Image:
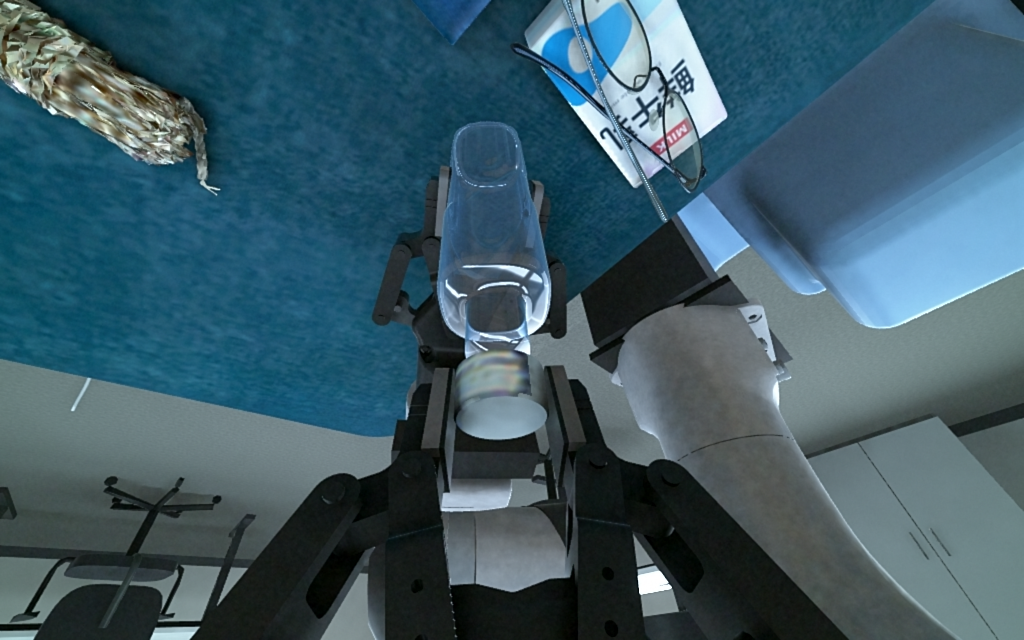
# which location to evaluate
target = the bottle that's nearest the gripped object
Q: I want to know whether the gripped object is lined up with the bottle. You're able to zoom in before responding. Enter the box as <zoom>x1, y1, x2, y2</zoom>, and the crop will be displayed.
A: <zoom>440, 310, 570, 440</zoom>
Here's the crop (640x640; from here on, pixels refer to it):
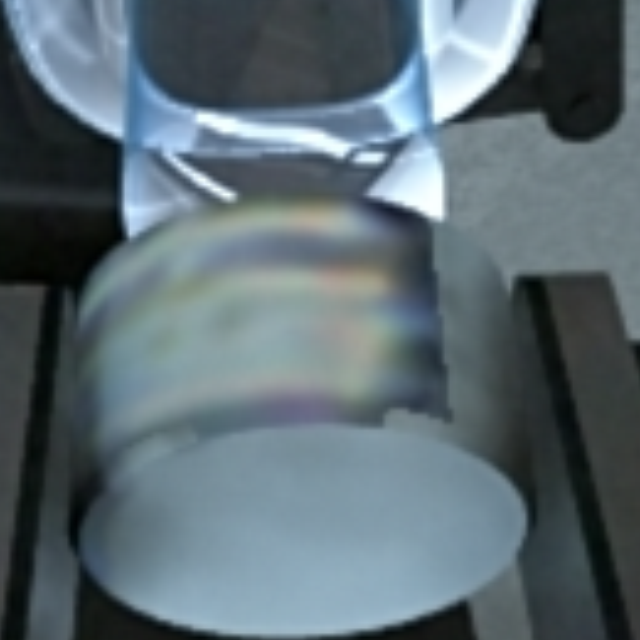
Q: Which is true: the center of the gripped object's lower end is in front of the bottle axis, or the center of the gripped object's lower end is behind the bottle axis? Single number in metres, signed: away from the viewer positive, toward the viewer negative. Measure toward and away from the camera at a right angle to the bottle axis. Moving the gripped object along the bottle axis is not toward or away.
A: 0.0029
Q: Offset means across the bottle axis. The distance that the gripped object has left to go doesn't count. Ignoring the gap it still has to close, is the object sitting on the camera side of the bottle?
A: No
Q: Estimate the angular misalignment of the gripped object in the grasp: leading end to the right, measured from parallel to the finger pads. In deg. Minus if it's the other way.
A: -1
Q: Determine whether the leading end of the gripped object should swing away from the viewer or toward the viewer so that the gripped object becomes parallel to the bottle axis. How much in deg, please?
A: 1° away
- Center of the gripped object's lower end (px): (294, 324)
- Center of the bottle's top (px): (284, 215)
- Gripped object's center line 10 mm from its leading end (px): (300, 439)
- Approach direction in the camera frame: [-0.07, -0.74, 0.67]
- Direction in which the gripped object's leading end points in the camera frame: [-0.07, -0.75, 0.65]
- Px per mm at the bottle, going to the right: 12.6
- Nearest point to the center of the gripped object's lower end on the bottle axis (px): (289, 303)
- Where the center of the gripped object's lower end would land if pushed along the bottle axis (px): (290, 237)
